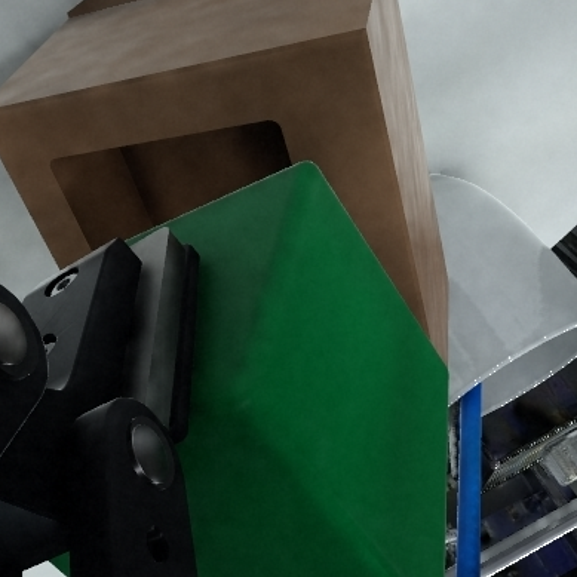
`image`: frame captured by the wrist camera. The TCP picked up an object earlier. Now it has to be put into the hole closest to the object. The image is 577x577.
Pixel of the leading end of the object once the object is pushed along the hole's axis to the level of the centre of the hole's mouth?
[285, 234]
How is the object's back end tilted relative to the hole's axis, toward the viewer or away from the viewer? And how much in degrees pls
0 deg
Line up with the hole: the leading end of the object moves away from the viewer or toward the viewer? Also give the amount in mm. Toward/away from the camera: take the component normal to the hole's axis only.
away, 10.3 mm
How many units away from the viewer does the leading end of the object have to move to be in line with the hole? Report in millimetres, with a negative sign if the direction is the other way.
10.3
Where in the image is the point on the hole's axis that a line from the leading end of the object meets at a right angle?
[164, 318]
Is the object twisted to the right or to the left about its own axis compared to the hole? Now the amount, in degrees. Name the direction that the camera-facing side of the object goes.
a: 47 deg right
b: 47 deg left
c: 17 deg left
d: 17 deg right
c
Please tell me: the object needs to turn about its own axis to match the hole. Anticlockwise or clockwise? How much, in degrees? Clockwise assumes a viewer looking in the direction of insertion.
clockwise, 17 deg
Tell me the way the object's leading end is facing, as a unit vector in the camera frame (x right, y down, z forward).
[0.24, -0.62, 0.75]
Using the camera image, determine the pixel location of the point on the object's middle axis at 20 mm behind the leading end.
[239, 394]
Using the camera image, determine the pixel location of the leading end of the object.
[263, 312]
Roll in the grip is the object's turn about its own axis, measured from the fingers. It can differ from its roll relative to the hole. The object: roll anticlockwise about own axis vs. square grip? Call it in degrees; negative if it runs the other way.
1
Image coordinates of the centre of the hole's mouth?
[196, 243]
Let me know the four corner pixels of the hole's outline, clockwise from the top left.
[46, 159], [278, 118], [337, 322], [134, 337]
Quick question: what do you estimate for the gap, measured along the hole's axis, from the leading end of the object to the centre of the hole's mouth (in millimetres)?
24.1 mm
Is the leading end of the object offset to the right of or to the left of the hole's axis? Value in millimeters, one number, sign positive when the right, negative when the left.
17.0
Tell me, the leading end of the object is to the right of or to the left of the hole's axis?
right
